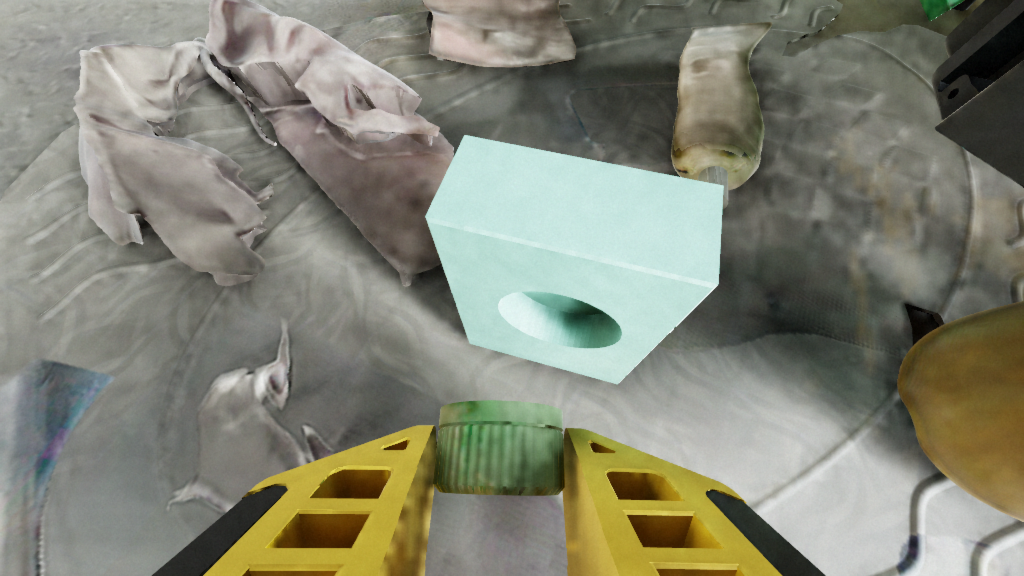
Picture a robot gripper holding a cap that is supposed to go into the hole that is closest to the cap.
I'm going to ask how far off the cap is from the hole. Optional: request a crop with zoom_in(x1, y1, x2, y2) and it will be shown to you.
zoom_in(380, 210, 730, 560)
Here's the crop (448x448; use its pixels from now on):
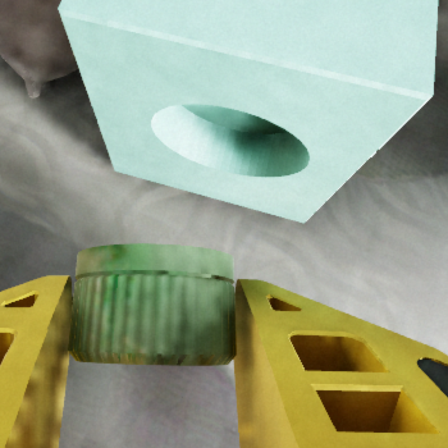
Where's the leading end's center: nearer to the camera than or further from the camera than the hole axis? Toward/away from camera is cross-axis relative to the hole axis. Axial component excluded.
further
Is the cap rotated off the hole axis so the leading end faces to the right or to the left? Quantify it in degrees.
15° left
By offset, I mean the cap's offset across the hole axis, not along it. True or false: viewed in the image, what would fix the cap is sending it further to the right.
True
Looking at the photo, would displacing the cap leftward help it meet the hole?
No
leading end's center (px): (155, 258)
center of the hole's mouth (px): (227, 144)
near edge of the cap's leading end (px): (156, 243)
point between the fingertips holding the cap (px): (153, 293)
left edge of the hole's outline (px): (151, 123)
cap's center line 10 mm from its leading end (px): (153, 317)
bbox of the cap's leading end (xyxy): [77, 243, 233, 269]
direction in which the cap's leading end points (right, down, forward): [0.02, -0.89, 0.45]
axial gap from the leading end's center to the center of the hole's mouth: 23 mm
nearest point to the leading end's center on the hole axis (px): (197, 263)
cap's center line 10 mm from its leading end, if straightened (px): (139, 314)
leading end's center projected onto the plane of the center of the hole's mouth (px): (187, 148)
